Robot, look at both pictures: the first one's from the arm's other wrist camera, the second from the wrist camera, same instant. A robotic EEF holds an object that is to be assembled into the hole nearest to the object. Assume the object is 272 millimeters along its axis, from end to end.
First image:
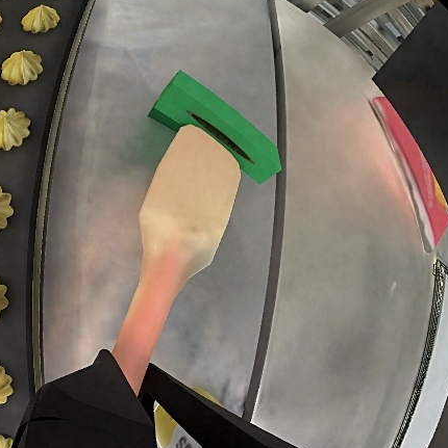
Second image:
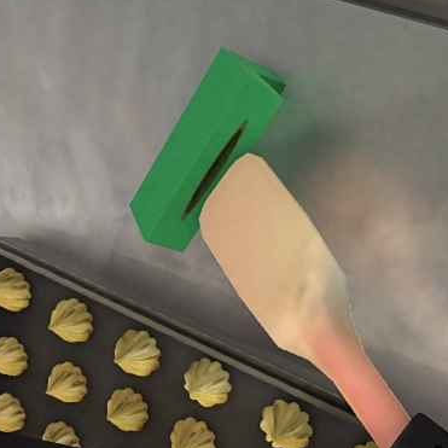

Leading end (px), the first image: (216, 141)
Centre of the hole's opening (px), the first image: (222, 137)
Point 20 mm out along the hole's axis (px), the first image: (221, 152)
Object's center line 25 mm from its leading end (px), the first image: (207, 163)
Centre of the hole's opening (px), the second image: (212, 172)
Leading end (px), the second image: (219, 182)
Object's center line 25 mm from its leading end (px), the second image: (243, 217)
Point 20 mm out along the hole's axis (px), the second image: (227, 195)
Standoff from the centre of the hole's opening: 3.9 mm
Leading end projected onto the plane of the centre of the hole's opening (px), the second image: (217, 178)
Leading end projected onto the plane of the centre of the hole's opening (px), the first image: (216, 139)
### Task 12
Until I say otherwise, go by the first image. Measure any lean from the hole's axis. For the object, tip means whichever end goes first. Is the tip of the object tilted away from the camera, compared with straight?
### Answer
No
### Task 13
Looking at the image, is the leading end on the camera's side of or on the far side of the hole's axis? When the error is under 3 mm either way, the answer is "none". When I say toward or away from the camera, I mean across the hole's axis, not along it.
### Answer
none
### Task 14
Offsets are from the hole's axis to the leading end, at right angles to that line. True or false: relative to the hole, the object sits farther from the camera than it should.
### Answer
True
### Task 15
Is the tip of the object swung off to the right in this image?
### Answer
Yes.
